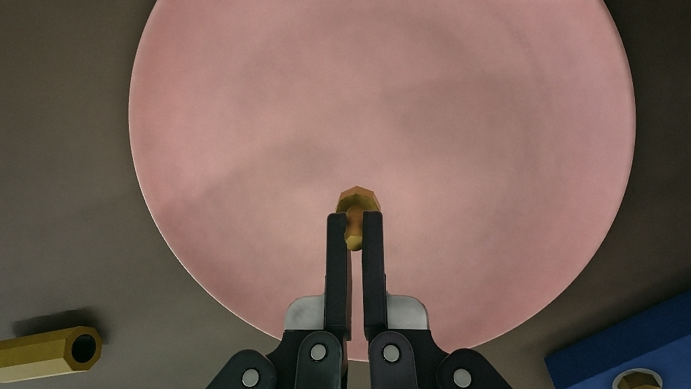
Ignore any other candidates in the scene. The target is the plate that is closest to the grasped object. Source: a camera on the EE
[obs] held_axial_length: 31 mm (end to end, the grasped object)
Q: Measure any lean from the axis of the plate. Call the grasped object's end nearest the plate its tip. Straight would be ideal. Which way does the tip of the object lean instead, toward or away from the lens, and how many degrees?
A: Away from the lens, 4°
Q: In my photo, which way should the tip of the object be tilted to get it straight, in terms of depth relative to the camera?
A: Toward the camera
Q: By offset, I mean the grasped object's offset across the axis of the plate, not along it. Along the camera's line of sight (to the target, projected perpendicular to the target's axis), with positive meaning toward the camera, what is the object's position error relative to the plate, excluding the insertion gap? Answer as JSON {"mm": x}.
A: {"mm": -8.0}
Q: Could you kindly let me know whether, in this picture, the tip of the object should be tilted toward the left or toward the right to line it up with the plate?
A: The tip should be tilted toward the right.
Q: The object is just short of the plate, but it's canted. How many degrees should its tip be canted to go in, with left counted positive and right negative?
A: -4°
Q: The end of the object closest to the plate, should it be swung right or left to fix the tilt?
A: It should be swung right.
